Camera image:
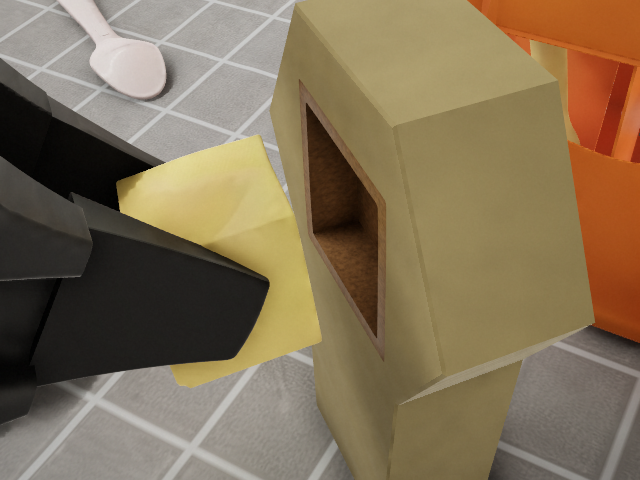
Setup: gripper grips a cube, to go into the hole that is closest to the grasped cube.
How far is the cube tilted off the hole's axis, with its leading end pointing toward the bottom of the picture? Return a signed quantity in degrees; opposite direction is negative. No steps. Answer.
-1
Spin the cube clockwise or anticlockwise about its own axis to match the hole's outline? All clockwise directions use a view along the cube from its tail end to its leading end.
Clockwise
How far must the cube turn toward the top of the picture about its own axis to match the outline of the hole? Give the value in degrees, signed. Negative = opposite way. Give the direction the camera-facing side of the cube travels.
-7
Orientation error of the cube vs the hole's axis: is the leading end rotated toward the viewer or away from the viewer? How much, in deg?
10° toward
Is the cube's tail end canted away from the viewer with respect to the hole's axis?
Yes
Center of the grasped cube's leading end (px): [294, 234]
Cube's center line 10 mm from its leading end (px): [251, 247]
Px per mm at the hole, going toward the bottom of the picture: 4.4
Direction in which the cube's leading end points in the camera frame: [0.95, -0.31, 0.08]
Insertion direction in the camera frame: [0.92, -0.28, 0.26]
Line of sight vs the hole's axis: 73°
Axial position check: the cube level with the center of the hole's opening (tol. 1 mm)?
No
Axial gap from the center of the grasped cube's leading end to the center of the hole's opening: 11 mm
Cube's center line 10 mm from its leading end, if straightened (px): [252, 246]
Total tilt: 10°
